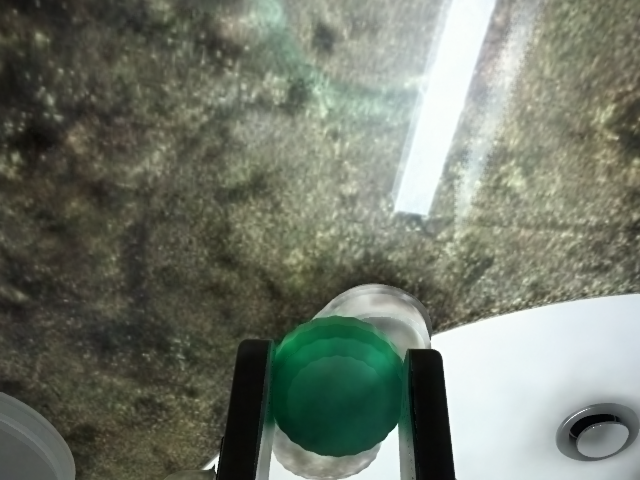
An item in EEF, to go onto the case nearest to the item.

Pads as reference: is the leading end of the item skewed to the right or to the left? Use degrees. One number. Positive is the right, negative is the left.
-1.5

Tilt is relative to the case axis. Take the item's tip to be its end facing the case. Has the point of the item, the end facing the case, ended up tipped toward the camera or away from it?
Away from it

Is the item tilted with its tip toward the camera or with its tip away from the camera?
It's tilted 16.1° with its tip away from the camera.
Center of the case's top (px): (376, 356)
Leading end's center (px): (336, 379)
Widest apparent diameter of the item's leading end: 138 px
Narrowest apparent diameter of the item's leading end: 125 px
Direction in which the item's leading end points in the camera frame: [0.01, -0.24, 0.97]
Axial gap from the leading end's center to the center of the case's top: 7 mm
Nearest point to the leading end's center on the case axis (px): (379, 377)
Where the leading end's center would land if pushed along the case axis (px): (335, 357)
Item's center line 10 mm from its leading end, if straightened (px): (338, 412)
